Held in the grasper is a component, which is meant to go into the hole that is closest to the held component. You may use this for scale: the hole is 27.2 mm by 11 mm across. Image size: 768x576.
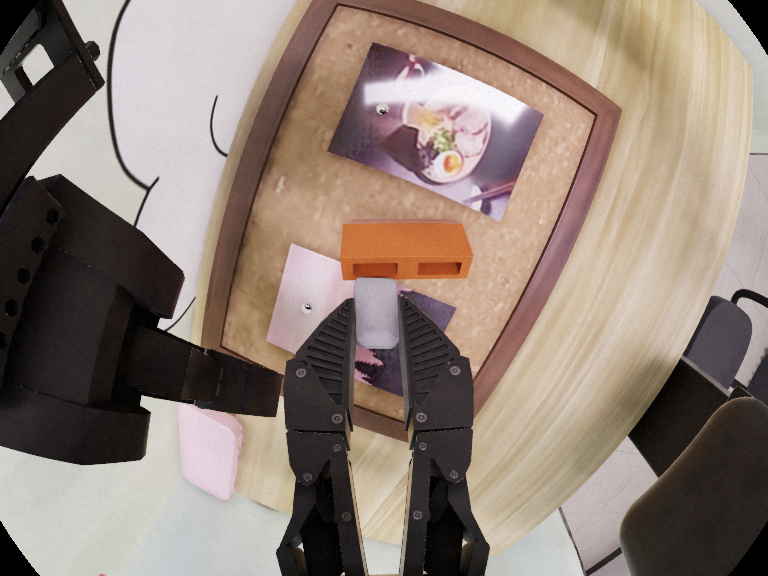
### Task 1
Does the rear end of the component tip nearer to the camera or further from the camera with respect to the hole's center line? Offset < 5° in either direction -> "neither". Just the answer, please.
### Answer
further
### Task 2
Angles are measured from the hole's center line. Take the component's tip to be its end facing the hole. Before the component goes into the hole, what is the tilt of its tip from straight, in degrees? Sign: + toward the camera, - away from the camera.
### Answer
+8°
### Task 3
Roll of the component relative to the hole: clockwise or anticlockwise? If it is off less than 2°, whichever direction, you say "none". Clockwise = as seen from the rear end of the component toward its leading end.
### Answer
clockwise
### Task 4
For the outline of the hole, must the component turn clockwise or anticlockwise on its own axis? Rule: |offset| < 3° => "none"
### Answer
anticlockwise
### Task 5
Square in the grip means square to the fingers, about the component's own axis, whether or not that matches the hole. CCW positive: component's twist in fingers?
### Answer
-8°
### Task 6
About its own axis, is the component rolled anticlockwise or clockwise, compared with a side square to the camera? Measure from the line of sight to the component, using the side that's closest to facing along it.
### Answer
clockwise
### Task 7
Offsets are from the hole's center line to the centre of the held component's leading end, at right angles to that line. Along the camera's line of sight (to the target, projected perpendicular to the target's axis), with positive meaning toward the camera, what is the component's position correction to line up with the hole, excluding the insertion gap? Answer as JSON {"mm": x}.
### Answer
{"mm": 6}
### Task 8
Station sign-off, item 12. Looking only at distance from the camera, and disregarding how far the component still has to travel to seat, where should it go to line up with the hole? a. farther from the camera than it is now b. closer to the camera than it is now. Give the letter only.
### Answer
b
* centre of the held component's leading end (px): [374, 281]
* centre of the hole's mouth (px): [375, 269]
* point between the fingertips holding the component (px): [376, 316]
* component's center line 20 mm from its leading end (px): [376, 309]
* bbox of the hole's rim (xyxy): [352, 262, 397, 276]
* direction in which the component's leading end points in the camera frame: [-0.05, -0.84, 0.54]
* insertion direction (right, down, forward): [-0.03, -0.76, 0.65]
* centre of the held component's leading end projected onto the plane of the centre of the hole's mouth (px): [374, 276]
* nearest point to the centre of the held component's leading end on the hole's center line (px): [375, 274]
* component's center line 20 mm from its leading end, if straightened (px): [375, 307]
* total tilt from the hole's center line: 8°
